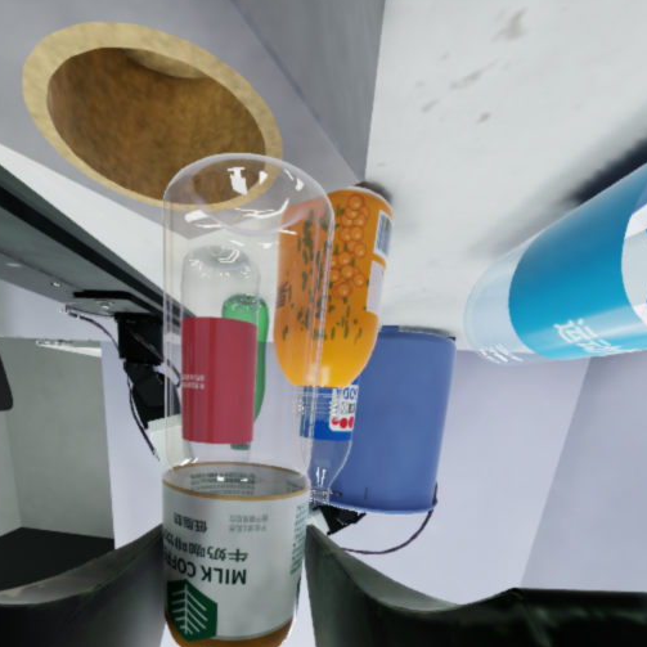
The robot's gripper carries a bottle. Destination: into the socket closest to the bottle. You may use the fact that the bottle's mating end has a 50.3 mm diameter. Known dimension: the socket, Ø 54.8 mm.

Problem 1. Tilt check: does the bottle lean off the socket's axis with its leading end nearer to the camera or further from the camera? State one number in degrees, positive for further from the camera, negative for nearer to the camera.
1
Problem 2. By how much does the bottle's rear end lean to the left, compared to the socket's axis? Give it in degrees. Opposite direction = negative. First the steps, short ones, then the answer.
Leading end at (250, 200)
50 mm back along its center line: (242, 377)
If it were straight, that would be at (243, 378)
The difference has a component of 1.4 px to the left
At about 2.97 px/mm, that's 1.4 / 2.97 = 0.5 mm
Its rear end leans asin(0.5 / 50) = 1° that way, so its leading end points to the right
Final answer: 1
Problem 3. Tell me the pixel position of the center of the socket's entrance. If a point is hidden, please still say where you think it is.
(165, 149)
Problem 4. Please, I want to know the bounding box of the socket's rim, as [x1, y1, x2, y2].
[46, 47, 265, 204]
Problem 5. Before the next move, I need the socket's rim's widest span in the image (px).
232 px
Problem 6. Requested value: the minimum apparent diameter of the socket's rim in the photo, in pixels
138 px
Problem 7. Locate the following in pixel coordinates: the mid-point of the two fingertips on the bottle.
(238, 513)
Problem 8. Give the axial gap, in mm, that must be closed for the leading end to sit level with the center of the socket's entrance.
8.0 mm
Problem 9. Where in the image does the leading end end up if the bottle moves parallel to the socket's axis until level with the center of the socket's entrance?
(252, 168)
